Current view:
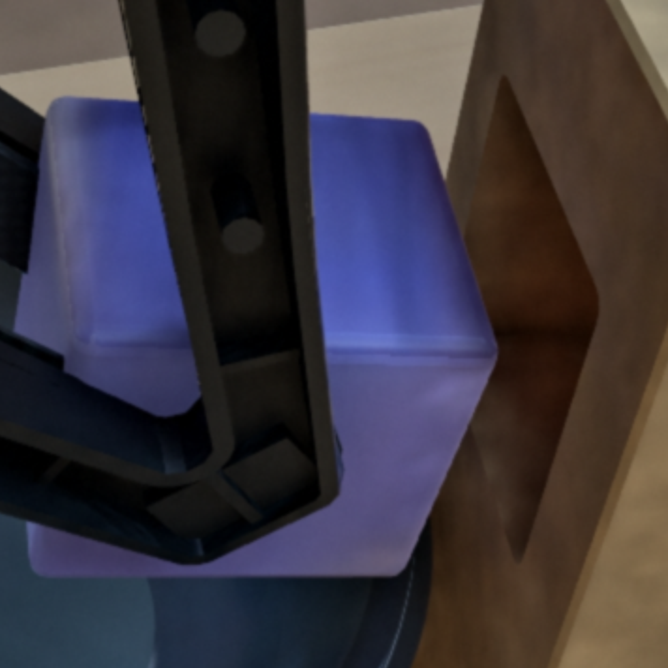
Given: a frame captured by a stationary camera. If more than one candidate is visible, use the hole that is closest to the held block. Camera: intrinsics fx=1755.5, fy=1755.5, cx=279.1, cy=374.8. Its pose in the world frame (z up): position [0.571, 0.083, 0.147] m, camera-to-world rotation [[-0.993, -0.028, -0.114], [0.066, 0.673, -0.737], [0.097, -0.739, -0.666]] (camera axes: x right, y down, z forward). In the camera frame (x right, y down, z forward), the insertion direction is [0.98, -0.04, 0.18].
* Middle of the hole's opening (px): [510, 320]
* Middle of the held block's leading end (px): [417, 350]
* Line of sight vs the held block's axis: 71°
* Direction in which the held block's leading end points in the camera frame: [0.97, 0.03, 0.26]
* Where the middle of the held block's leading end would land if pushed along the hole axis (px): [491, 348]
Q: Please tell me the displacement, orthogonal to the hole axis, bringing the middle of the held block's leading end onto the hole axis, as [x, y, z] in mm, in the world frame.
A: [-0.2, 2.5, 5.1]
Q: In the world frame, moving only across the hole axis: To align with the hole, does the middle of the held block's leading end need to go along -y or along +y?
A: +y
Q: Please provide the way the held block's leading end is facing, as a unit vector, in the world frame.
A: [-0.99, -0.11, -0.10]
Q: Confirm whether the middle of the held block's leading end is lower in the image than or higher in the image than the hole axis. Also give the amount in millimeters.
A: Lower, 2.2 mm
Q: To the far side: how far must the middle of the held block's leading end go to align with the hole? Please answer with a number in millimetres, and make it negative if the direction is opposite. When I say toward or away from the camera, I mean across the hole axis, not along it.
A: -5.3
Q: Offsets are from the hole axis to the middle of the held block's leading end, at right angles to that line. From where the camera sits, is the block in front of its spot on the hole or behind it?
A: behind
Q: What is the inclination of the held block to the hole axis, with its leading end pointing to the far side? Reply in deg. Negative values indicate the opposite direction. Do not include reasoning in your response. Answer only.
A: 4
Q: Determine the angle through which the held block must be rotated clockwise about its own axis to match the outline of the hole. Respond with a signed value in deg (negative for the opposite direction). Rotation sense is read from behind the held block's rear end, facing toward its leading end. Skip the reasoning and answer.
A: -3
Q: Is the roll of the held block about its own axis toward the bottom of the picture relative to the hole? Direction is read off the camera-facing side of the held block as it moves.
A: Yes
